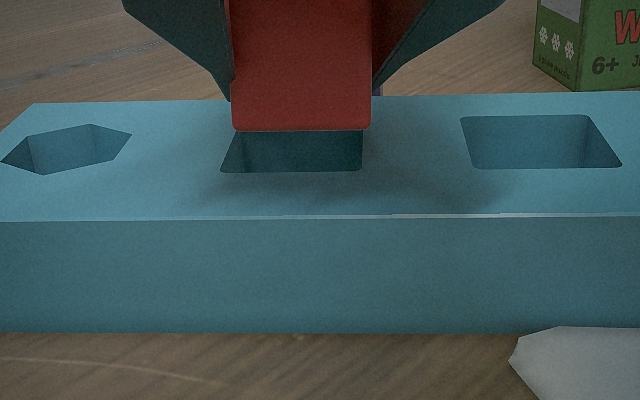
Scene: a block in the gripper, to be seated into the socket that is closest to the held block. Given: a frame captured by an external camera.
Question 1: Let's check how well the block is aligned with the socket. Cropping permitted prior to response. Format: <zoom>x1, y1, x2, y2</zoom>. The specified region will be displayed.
<zoom>200, 0, 460, 260</zoom>
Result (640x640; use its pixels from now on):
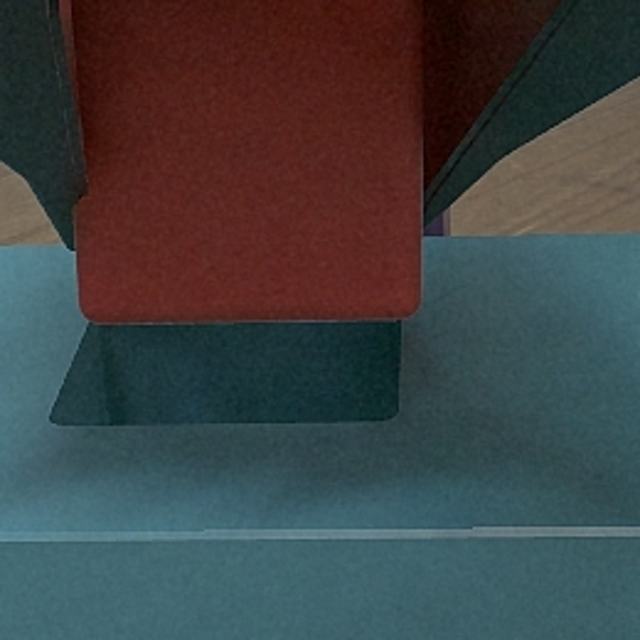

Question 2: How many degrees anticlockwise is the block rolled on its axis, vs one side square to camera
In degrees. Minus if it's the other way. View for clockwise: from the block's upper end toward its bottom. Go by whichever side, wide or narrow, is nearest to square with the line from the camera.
-3

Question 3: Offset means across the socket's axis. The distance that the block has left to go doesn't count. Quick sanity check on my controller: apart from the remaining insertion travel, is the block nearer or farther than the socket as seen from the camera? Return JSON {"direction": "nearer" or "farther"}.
{"direction": "farther"}

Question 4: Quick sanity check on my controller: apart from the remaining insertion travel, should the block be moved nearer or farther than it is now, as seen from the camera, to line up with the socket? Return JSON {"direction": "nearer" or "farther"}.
{"direction": "nearer"}

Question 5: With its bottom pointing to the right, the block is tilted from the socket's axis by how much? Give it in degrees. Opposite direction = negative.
-2

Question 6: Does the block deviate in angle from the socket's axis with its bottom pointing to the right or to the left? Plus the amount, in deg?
left, 2 degrees

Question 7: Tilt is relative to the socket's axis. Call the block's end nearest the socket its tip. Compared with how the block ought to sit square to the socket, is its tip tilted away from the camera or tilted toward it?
Toward it

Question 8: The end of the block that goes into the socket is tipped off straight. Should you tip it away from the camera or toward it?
away

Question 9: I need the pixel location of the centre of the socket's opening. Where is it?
(236, 354)

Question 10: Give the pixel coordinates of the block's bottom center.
(257, 288)

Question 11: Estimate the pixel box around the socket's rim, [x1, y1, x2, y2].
[44, 291, 402, 426]

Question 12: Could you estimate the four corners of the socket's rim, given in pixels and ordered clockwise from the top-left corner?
(99, 297), (402, 291), (398, 421), (44, 426)

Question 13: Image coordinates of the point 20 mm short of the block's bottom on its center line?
(252, 133)

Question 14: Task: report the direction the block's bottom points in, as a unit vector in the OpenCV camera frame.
[0.02, 0.95, 0.32]

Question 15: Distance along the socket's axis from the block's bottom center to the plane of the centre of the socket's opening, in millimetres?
6.4 mm

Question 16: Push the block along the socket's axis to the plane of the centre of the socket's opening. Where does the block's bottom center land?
(259, 334)
